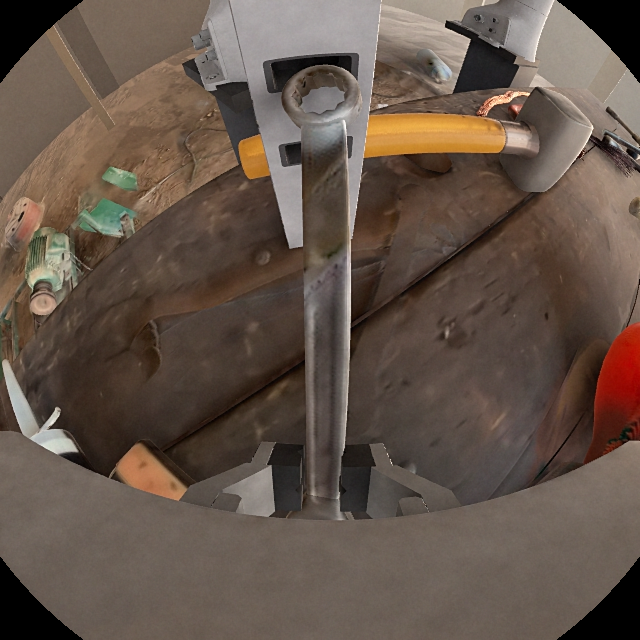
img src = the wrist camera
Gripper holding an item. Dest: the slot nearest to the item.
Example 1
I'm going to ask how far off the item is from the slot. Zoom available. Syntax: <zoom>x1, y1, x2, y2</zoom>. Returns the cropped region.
<zoom>160, 0, 480, 320</zoom>
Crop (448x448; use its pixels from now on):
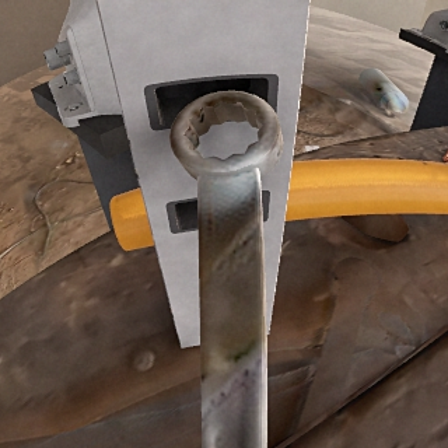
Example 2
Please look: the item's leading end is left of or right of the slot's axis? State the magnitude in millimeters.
2.3 mm right
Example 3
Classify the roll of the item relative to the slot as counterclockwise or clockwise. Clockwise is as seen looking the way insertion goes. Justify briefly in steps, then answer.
Across its leading end, its midline runs from (199, 104) to (250, 97)
Matched to the slot, that would run from (198, 100) to (250, 101)
So it's rolled about 15° counterclockwise
=> Counterclockwise
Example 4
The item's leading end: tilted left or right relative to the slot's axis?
Right
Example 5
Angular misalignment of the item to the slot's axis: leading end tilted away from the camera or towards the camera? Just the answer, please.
Towards
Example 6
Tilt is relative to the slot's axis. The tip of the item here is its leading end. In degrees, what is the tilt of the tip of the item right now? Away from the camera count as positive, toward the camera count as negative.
-23°
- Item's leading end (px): (224, 100)
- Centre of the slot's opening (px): (213, 100)
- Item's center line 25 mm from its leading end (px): (225, 194)
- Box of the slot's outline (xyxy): [154, 77, 268, 126]
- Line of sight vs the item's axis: 50°
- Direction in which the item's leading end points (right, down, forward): [0.00, -0.98, -0.21]
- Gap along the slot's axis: 4.5 mm
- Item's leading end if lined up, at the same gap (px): (216, 107)
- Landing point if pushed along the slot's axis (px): (221, 93)
